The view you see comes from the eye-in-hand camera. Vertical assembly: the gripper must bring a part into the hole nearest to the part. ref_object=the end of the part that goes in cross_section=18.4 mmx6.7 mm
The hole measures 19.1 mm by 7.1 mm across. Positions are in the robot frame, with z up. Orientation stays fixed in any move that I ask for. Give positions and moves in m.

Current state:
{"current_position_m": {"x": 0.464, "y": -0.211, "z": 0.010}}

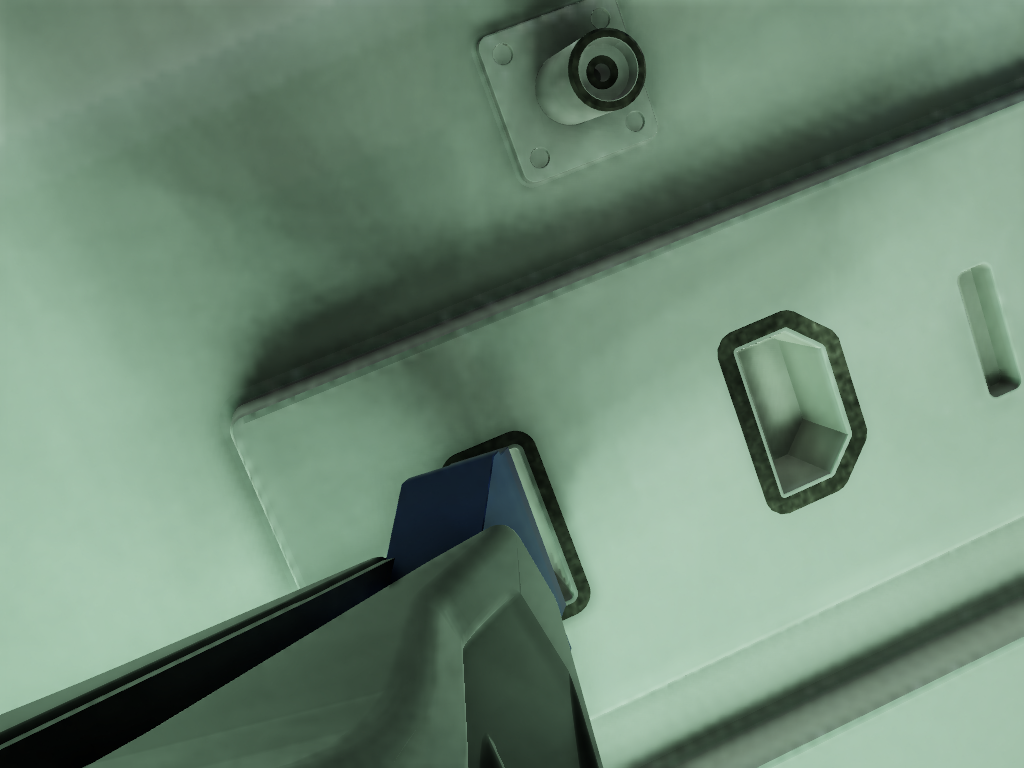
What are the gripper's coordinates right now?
{"x": 0.464, "y": -0.211, "z": 0.010}

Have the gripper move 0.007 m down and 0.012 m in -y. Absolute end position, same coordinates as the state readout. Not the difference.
{"x": 0.464, "y": -0.223, "z": 0.003}
